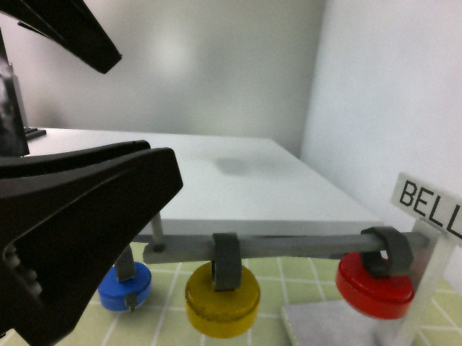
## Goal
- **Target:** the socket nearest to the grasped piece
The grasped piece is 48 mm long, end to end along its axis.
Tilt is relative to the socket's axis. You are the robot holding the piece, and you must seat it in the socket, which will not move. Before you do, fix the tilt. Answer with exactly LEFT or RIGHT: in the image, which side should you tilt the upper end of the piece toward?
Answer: RIGHT
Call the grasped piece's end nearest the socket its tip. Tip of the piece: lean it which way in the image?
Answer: Left
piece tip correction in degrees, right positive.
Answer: -5.2
